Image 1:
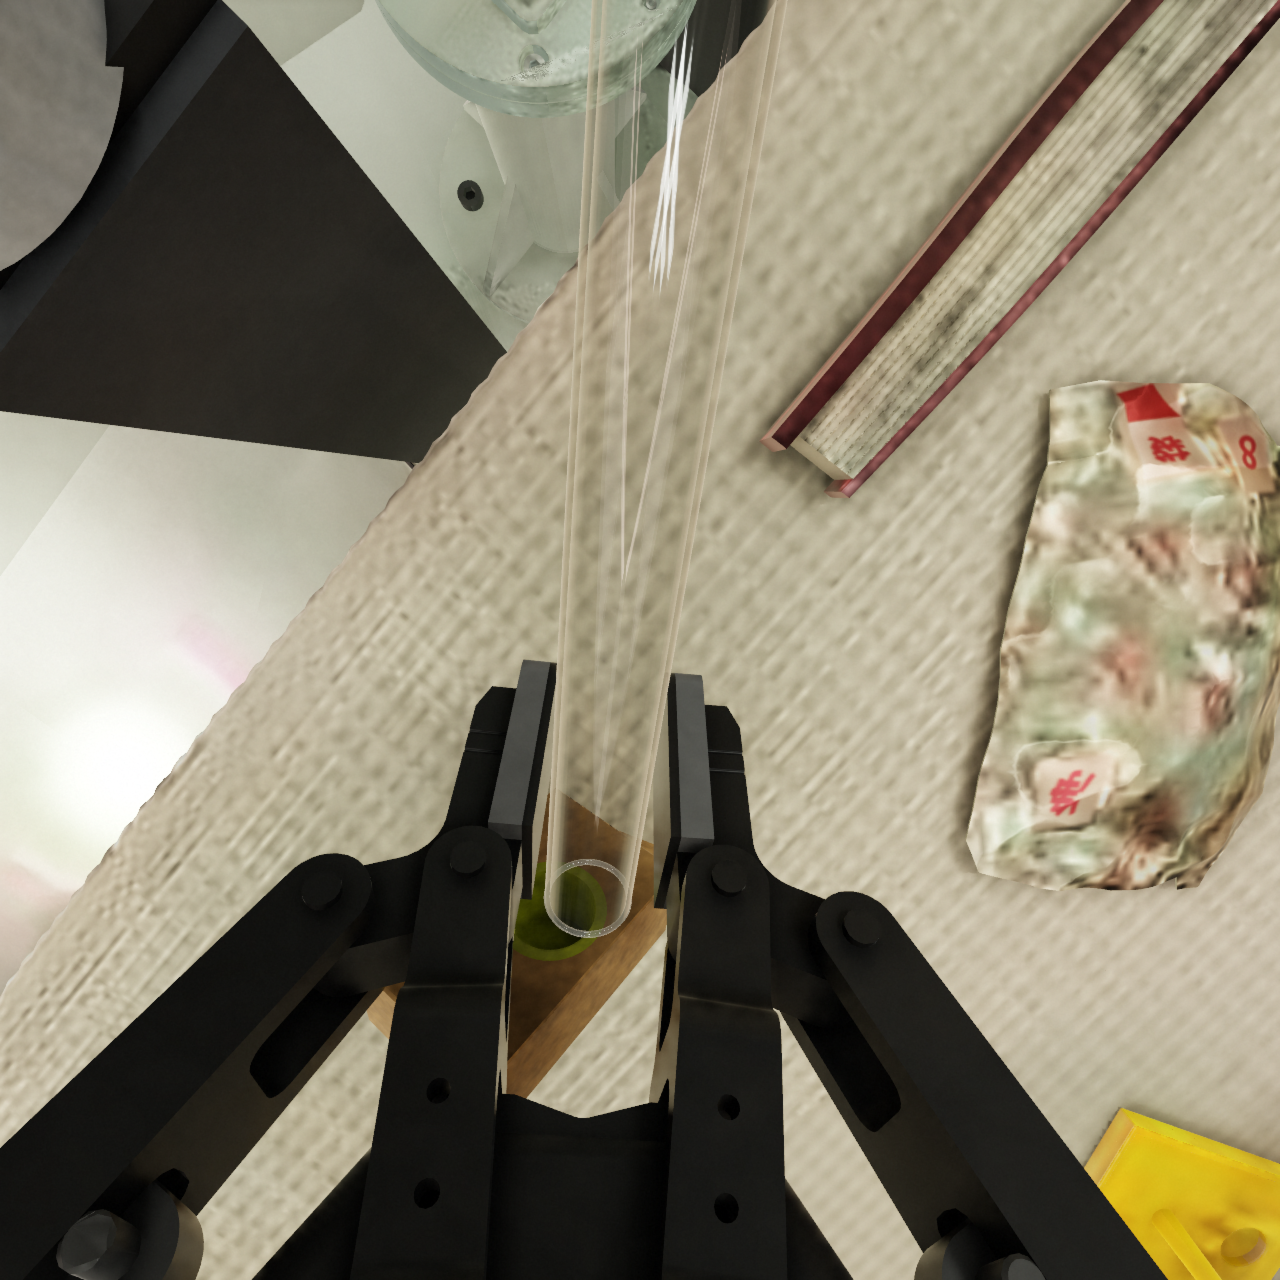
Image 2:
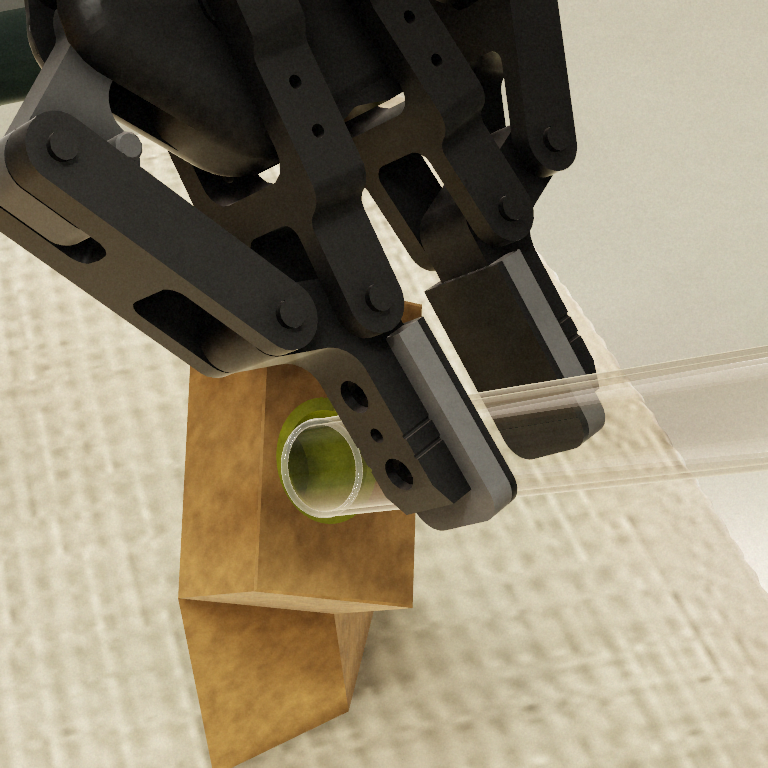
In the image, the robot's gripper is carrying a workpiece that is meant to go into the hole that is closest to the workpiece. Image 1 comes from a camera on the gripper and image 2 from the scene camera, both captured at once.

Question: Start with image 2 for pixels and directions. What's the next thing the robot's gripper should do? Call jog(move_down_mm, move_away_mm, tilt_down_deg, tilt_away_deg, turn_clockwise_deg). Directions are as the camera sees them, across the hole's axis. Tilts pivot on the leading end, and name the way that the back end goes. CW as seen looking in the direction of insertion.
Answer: jog(-1.3, 8.6, -1, 1, 0)
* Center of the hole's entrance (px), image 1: (551, 908)
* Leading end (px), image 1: (587, 898)
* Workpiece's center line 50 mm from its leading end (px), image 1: (604, 747)
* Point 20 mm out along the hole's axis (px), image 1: (553, 857)
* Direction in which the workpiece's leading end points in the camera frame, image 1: [-0.11, 0.79, 0.61]
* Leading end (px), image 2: (320, 468)
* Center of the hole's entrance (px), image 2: (327, 460)
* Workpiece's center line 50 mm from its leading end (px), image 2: (481, 446)
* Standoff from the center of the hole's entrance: 8.2 mm
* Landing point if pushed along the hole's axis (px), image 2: (296, 472)
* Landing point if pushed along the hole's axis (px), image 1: (586, 917)
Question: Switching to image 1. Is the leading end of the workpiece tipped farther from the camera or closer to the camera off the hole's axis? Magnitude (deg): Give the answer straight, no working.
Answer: 0°
